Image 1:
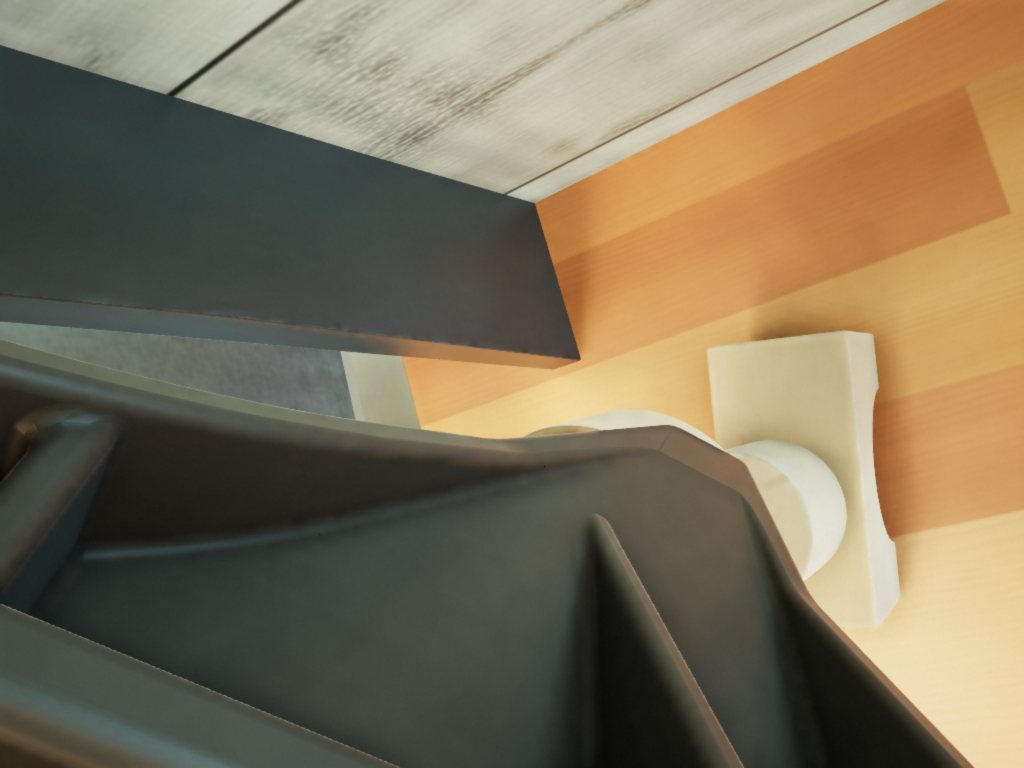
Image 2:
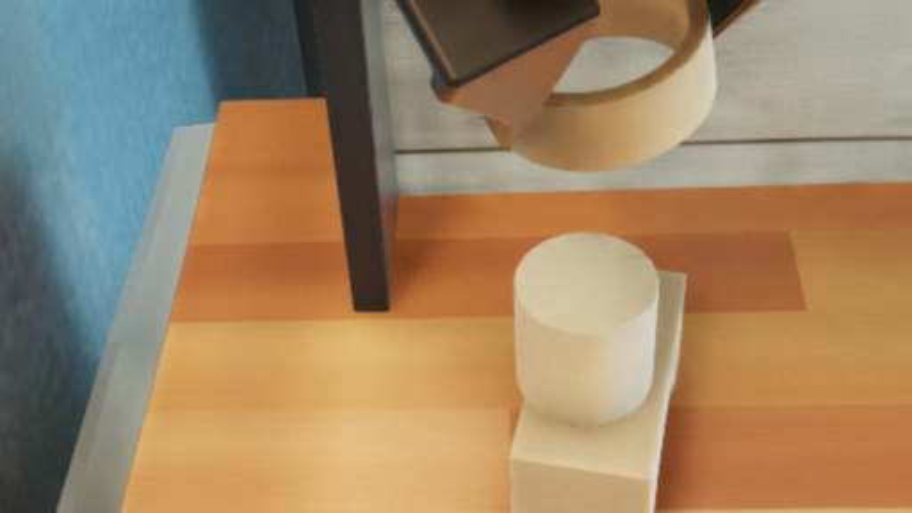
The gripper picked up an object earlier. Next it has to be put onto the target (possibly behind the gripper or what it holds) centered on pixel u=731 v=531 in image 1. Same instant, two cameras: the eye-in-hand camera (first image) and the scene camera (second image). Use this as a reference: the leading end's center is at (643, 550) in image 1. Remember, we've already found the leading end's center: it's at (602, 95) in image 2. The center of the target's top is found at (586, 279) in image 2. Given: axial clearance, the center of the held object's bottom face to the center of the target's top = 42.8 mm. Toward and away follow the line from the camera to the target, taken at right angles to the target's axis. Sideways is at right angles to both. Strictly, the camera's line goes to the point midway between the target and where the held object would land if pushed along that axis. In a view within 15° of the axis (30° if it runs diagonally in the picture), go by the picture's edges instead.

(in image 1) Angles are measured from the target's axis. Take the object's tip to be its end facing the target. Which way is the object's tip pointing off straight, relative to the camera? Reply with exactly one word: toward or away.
toward

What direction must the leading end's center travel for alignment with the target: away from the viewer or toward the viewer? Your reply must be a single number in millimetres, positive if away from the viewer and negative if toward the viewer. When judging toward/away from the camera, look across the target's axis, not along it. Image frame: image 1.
3.2

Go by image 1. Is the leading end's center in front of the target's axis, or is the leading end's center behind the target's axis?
in front
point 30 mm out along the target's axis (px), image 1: (668, 562)
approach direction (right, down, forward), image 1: [0.52, -0.03, 0.85]
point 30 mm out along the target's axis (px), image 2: (588, 164)
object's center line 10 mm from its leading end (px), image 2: (594, 51)
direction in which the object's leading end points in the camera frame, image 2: [0.21, 0.68, 0.70]
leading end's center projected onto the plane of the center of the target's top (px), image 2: (598, 266)
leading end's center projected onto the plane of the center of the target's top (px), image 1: (738, 508)

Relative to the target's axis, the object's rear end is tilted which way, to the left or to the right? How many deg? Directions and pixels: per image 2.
left, 9 deg

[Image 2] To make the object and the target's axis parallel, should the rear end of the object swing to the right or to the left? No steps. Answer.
right
